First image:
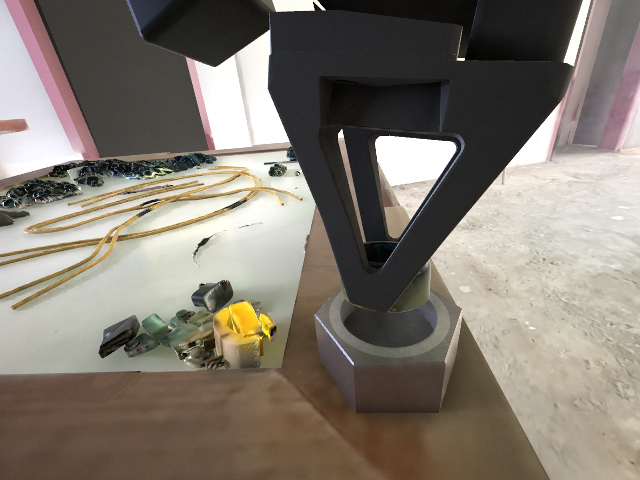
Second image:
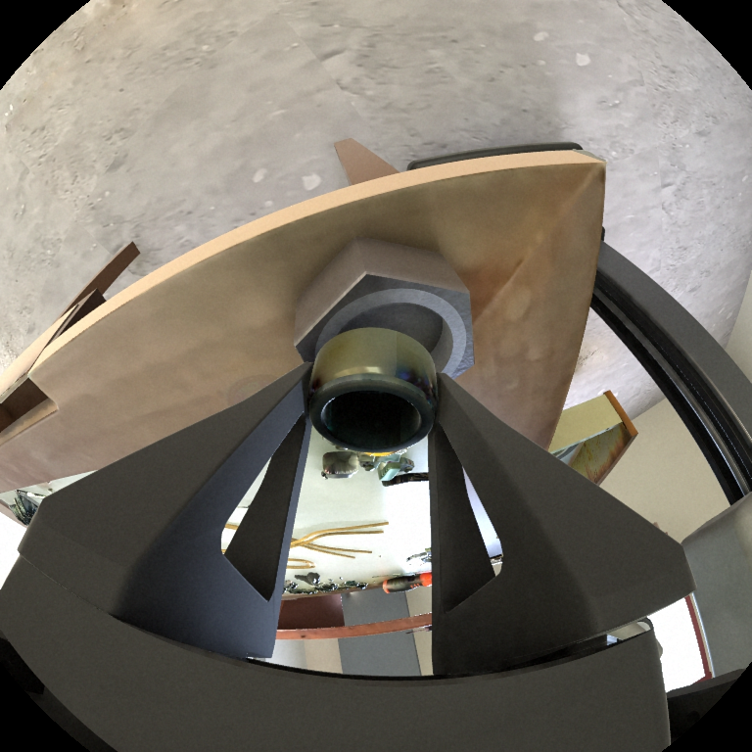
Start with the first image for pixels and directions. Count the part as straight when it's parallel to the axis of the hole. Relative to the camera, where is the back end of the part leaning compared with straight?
Away from the camera
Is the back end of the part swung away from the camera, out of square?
Yes
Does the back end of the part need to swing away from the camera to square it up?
No
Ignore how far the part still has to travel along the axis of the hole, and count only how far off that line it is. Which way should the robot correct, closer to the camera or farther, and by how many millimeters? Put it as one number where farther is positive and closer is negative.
-6.4 mm
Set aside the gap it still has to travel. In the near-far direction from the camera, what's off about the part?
It's too far from the camera.
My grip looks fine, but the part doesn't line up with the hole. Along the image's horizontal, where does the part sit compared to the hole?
To the left of it.
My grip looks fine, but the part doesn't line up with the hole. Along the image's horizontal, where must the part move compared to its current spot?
To the right of it.
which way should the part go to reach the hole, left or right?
right
